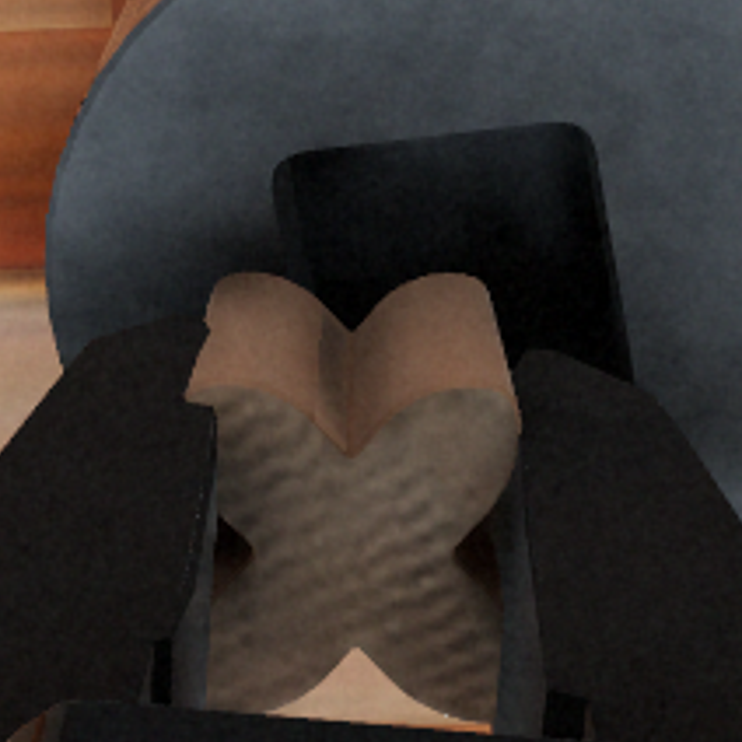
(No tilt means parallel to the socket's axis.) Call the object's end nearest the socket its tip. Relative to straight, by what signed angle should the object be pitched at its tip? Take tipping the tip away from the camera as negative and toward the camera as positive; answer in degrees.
+12°
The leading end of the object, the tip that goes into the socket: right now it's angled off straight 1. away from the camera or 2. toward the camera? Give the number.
1
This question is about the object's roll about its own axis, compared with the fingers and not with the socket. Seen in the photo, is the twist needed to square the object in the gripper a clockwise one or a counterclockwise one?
It's a clockwise twist.
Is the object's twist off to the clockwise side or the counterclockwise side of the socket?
clockwise
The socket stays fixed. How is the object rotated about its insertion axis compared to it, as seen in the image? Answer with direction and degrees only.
clockwise 8 degrees
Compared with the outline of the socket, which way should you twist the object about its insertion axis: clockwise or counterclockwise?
Twist it counterclockwise.
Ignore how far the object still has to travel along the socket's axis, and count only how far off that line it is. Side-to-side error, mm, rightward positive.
-9.1 mm
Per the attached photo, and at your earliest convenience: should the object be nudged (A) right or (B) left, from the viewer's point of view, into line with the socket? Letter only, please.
A
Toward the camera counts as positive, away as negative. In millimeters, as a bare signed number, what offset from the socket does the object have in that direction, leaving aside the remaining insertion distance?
-10.5
